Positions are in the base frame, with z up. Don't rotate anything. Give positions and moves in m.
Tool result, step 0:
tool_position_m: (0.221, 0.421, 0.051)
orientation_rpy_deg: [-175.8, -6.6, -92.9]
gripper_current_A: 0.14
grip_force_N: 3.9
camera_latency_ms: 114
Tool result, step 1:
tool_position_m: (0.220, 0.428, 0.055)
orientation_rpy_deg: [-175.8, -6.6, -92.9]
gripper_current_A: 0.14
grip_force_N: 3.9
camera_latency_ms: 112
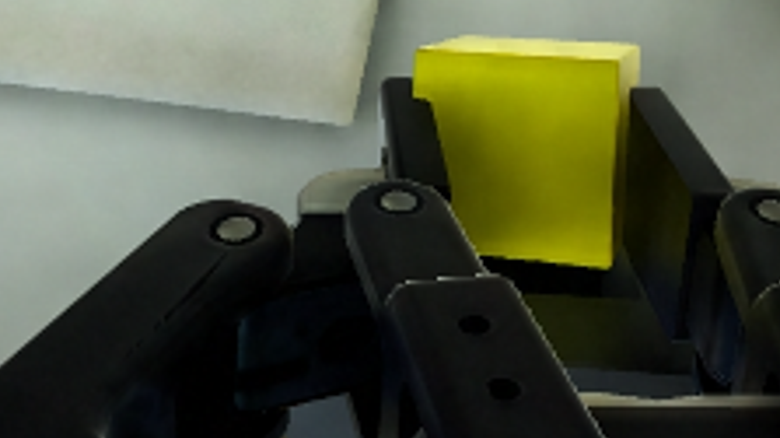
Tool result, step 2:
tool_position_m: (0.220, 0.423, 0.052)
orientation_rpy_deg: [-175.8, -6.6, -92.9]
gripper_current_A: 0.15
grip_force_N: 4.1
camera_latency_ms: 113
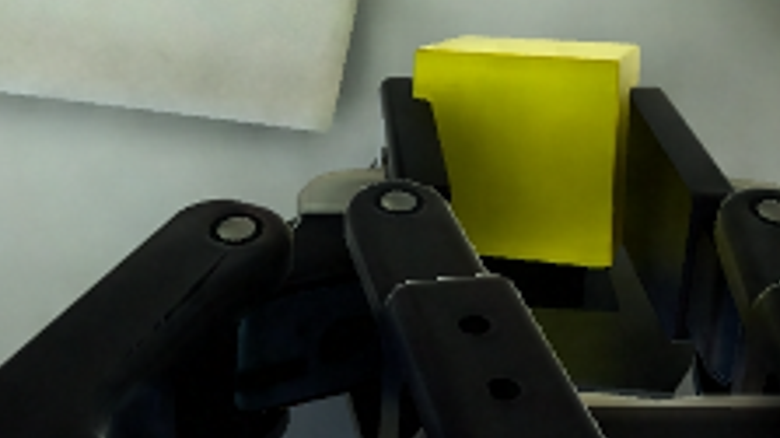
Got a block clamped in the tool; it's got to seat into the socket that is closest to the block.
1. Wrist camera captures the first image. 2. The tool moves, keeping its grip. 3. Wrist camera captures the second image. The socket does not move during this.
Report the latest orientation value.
[-175.8, -6.6, -92.9]
